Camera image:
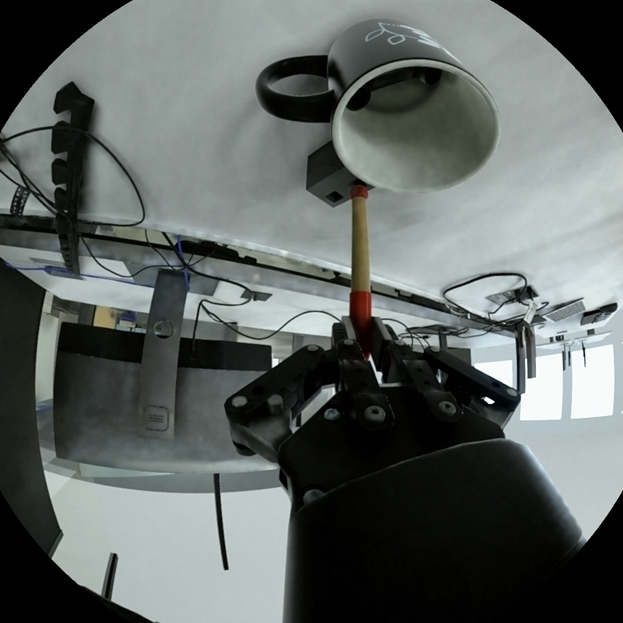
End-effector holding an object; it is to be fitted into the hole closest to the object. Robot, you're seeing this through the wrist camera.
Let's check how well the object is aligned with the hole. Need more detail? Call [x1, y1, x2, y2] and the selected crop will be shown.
[300, 160, 410, 270]
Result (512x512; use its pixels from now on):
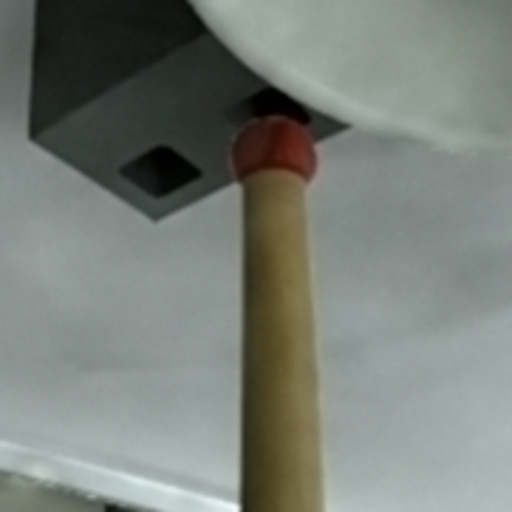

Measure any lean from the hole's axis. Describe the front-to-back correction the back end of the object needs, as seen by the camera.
Leaning toward the camera

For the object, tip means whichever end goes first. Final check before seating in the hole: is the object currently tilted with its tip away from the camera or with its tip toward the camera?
It is tilted with its tip 7° toward the camera.

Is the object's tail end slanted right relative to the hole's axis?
no

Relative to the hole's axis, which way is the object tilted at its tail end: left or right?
left

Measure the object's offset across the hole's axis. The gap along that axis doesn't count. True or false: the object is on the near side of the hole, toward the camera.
True

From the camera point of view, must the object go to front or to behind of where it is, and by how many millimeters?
To behind, 7.5 mm

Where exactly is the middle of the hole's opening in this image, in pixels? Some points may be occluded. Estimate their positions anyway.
[267, 116]

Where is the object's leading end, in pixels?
[272, 128]

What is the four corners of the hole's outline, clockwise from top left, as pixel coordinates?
[217, 113], [274, 83], [316, 120], [260, 147]

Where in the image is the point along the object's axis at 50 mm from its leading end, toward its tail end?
[281, 390]

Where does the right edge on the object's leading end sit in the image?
[306, 128]

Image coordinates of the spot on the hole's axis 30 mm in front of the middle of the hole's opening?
[278, 243]

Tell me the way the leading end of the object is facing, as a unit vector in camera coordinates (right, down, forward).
[0.04, -0.99, 0.10]

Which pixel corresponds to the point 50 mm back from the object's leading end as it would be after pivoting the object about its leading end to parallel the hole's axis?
[292, 372]

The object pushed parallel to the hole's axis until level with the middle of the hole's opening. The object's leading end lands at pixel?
[268, 88]
